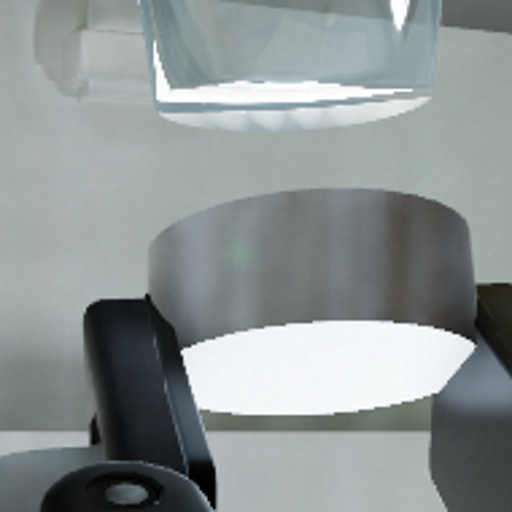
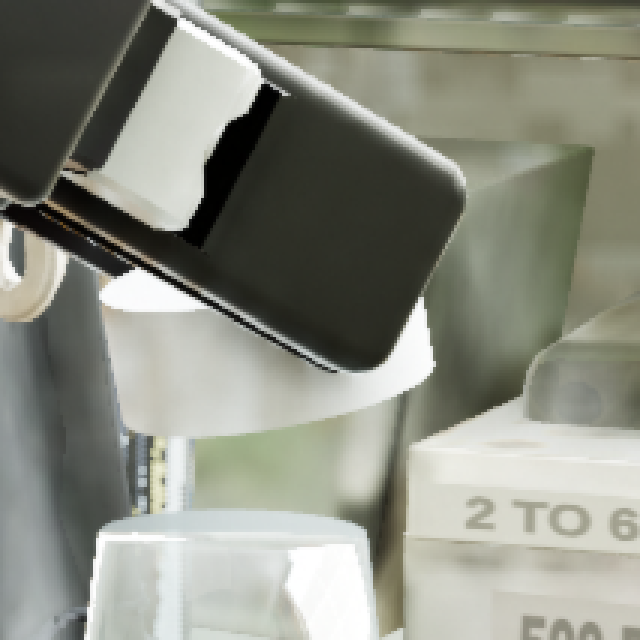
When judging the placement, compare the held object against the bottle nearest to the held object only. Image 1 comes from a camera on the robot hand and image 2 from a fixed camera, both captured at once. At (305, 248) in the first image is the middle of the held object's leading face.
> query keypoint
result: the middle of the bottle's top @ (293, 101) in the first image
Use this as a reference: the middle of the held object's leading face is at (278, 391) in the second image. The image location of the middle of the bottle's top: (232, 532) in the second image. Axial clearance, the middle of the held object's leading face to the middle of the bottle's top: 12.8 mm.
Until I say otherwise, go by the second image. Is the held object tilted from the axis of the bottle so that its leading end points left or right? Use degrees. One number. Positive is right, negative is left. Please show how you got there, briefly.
Leading end at (278, 391)
10 mm back along its center line: (259, 288)
If it were straight, that would be at (279, 285)
The difference has a component of 19.9 px left
At about 10.69 px/mm, that's 19.9 / 10.69 = 1.9 mm
Its tail end leans asin(1.9 / 10) = 11° that way, so its leading end points right
Answer: 11

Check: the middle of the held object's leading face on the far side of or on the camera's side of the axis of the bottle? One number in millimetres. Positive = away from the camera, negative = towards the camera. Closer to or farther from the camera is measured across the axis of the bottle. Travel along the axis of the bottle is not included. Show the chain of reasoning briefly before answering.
The second image: leading end at (278, 391), bottle at (232, 532)
The first image: leading end at (305, 248), bottle at (293, 101)
Let g be the gap along the axis, d the offset away from the second image's camera, and s the offset to the right in the second image
s ≈ 4.2 mm
In the second image it looks 13.2 mm out along the axis: 0.98 g + 0.18 d = 13.2
In the first image it looks 0.6 mm across the axis (right is positive): 0.86 d - 0.52 s = 0.6
Solving: g = 12.9 mm, d = 3.2 mm
Answer: 3.2

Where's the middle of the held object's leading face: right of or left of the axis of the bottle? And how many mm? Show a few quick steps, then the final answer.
Leading end at (278, 391), bottle at (232, 532)
Gap along the axis ≈ 12.8 mm
Pushed straight on, it lands at (277, 526)
Its miss has a component of 44.7 px right
Scale that way ≈ 10.68 px/mm
Offset = 44.7 / 10.68 = 4.2 mm
Answer: 4.2 mm right

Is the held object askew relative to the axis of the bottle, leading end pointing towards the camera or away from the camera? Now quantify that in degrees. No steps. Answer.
4 degrees away
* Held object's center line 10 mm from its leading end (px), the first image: (313, 351)
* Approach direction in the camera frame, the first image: [-0.02, -0.99, 0.12]
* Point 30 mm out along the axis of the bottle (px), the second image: (234, 213)
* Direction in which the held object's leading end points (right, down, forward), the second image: [0.17, 0.97, 0.17]
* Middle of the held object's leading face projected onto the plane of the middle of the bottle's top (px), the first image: (300, 113)
